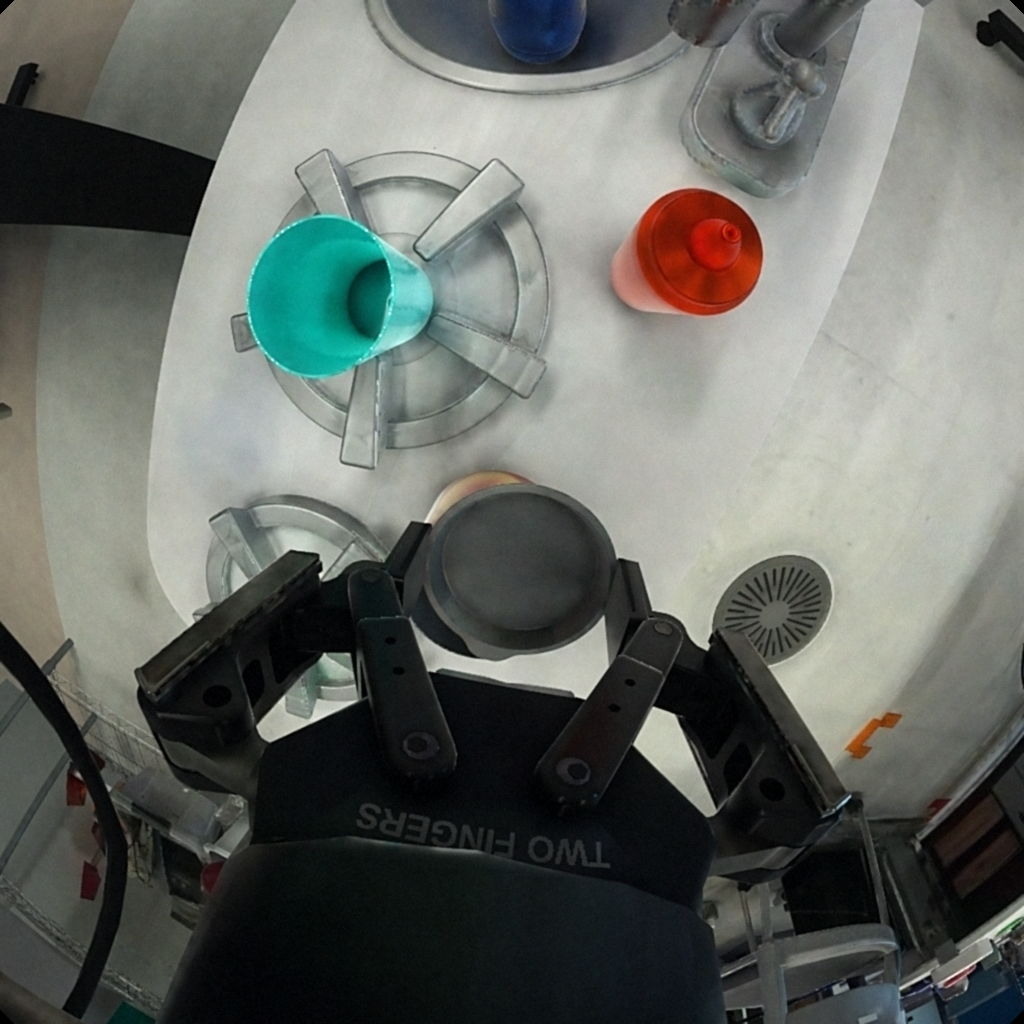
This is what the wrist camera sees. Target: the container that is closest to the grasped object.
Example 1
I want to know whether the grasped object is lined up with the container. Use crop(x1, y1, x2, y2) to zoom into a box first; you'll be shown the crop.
crop(290, 320, 770, 800)
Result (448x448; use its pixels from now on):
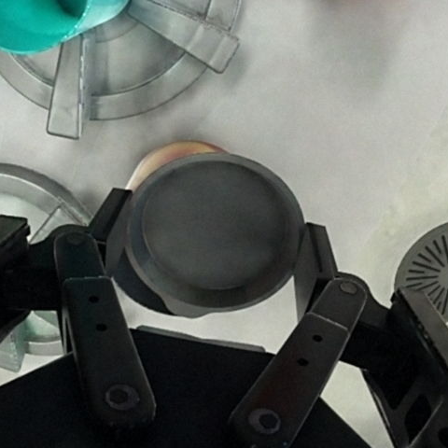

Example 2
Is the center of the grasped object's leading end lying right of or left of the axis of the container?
right

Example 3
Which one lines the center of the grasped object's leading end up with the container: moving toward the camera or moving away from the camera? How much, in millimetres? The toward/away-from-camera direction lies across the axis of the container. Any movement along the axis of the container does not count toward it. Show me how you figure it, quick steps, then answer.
Leading end at (214, 228), container at (176, 257)
Gap along the axis ≈ 5.7 mm
Pushed straight in, it lands at (215, 221)
Its miss has a component of 42.6 px toward the camera
Scale that way ≈ 2.18 px/mm
Offset = 42.6 / 2.18 = 19.5 mm
So: 19.5 mm away

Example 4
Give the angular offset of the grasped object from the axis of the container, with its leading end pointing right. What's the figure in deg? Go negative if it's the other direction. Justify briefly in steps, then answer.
Leading end at (214, 228)
10 mm back along its center line: (213, 242)
If it were straight, that would be at (212, 242)
The difference has a component of 0.5 px right
At about 2.82 px/mm, that's 0.5 / 2.82 = 0.2 mm
Its tail end leans asin(0.2 / 10) = 1° that way, so its leading end points left
So: -1

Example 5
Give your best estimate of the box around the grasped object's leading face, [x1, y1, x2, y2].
[139, 156, 290, 290]

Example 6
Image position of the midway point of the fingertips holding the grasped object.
(216, 220)

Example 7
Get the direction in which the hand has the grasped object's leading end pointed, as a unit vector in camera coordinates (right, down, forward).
[0.06, -0.38, 0.92]
